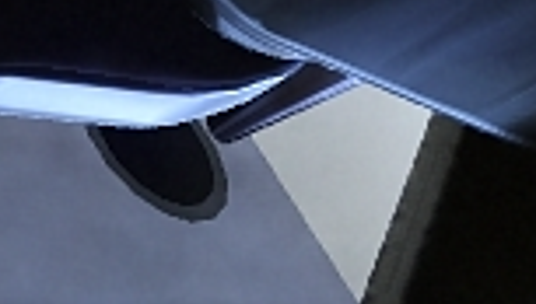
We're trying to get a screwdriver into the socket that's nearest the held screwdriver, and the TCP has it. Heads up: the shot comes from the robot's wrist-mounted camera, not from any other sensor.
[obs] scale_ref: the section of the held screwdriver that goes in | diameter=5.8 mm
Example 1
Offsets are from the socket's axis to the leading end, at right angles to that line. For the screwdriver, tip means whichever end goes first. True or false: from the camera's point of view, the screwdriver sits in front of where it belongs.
False
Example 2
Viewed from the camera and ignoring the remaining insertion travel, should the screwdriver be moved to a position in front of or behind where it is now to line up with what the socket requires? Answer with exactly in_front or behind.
in_front
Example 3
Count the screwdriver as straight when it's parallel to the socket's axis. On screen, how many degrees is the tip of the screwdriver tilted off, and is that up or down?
6°, up
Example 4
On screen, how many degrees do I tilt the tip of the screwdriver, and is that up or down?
6°, down
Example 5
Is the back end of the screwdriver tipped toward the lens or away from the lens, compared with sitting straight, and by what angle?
Toward the lens, 6°
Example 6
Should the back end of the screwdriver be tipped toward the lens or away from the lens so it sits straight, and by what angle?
Away from the lens, 6°
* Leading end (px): [219, 128]
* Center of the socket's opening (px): [154, 142]
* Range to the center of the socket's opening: 14.7 cm
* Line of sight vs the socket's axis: 61°
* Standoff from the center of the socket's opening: 1.5 mm
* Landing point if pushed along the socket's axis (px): [200, 145]
